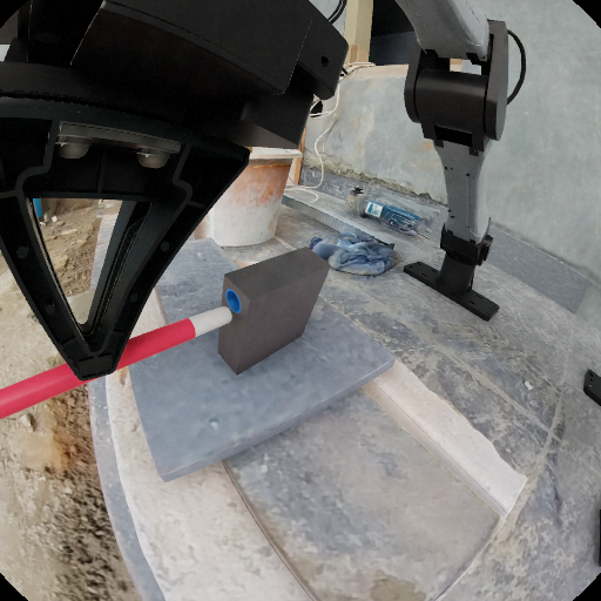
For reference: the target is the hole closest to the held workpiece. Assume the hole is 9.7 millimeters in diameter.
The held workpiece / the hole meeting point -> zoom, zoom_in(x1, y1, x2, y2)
zoom_in(170, 270, 290, 390)
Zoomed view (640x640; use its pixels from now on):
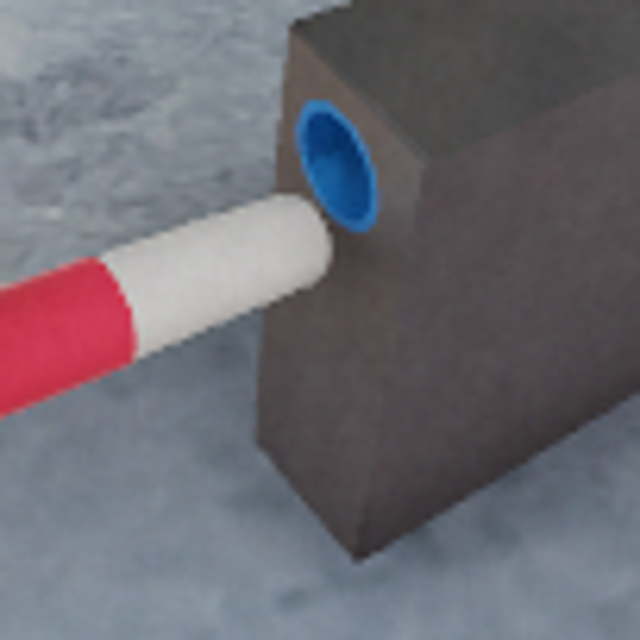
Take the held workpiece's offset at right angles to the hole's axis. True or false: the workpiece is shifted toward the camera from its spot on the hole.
False
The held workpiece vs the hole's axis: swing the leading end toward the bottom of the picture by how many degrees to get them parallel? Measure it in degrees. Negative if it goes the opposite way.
-3
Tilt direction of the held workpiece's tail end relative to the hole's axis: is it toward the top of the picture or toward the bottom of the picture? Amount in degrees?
3 degrees up
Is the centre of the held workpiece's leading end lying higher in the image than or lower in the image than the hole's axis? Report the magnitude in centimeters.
0.42 cm lower
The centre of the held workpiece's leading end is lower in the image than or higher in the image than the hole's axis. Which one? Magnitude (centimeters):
0.42 cm lower
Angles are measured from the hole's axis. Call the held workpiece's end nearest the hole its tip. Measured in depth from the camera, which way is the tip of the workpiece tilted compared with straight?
Away from the camera
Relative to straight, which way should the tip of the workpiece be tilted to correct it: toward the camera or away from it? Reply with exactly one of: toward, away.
toward
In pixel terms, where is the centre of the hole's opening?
(336, 166)
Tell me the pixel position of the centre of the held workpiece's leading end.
(306, 235)
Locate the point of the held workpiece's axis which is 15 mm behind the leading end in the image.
(160, 290)
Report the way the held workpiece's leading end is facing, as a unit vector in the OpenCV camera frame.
[0.61, -0.26, 0.75]
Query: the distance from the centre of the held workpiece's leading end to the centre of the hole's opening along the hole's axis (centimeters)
0.32
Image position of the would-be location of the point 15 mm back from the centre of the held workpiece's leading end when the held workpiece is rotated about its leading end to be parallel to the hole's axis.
(155, 304)
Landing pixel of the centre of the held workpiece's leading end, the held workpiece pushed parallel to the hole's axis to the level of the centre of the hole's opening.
(337, 221)
